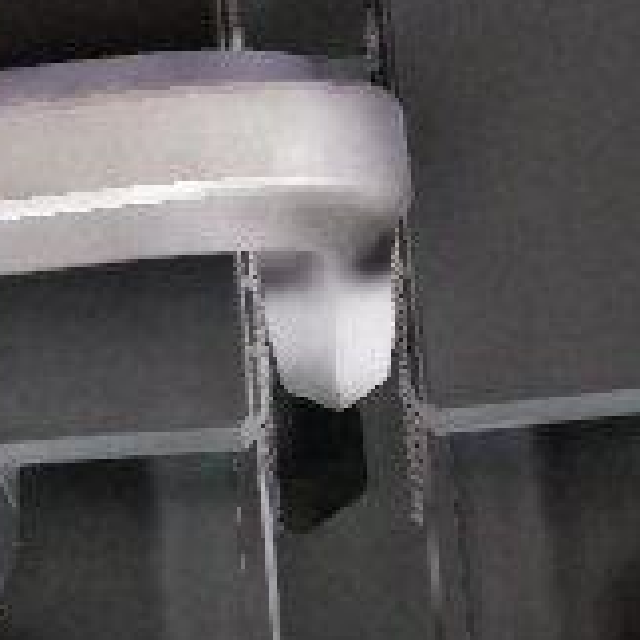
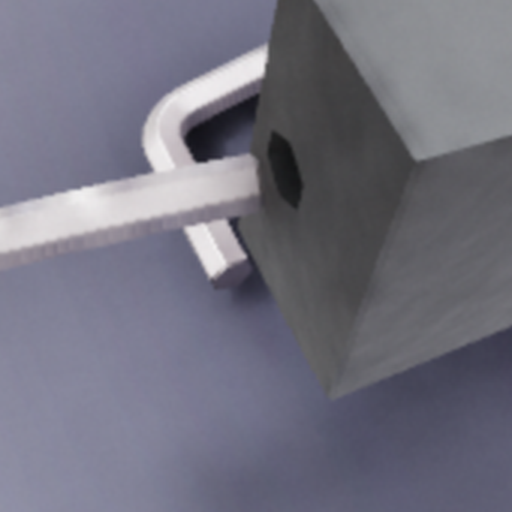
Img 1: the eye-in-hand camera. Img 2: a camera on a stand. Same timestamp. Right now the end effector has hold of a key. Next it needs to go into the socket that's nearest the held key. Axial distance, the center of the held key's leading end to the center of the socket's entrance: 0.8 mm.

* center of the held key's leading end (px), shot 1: x=332, y=352
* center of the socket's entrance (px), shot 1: x=294, y=456
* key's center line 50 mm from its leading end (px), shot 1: x=324, y=221
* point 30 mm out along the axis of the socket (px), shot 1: x=132, y=519
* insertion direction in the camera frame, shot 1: [0.19, 0.05, 0.98]
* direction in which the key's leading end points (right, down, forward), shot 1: [0.01, 0.19, 0.98]
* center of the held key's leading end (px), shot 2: x=259, y=181
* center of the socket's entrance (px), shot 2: x=284, y=169
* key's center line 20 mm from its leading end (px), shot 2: x=42, y=229
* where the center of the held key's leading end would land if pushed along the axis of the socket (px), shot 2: x=267, y=179
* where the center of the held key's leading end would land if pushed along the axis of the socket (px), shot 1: x=335, y=351
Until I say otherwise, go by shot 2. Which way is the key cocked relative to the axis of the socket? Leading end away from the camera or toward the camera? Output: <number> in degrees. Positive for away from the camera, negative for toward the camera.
-11
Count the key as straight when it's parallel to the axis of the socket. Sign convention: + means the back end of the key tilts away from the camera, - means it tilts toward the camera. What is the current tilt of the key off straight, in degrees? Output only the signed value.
+11
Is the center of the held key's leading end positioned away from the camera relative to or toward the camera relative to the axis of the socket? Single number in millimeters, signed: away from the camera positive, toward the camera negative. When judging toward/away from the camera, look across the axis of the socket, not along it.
5.1
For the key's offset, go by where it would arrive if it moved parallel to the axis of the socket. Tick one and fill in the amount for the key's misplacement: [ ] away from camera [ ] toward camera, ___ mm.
Away from camera, 5.1 mm
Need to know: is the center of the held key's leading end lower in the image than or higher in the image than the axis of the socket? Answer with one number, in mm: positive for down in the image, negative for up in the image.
0.4
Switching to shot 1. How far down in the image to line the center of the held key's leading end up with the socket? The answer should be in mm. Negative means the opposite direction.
4.8
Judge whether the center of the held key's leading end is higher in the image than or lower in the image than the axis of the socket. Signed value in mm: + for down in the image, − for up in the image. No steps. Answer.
-4.8
